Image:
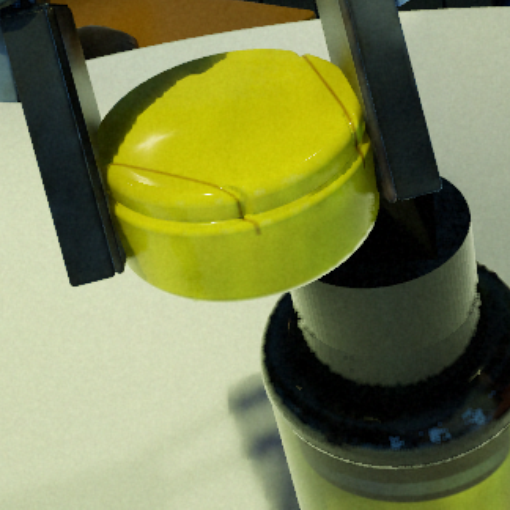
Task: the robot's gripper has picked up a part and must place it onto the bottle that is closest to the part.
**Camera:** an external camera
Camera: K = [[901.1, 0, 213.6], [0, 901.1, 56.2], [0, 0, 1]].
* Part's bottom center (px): [246, 207]
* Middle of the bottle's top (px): [371, 220]
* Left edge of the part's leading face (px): [117, 231]
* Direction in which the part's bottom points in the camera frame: [0.20, 0.87, 0.46]
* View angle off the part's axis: 53 deg
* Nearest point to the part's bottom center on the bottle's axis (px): [356, 137]
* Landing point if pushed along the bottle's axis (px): [268, 292]
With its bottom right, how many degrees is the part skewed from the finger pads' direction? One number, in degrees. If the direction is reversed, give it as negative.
-1
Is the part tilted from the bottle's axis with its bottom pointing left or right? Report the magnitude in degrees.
1 deg left
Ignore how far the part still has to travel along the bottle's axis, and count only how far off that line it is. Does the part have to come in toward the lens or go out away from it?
out
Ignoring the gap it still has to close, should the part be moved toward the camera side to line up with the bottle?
No
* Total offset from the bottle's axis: 22.8 mm
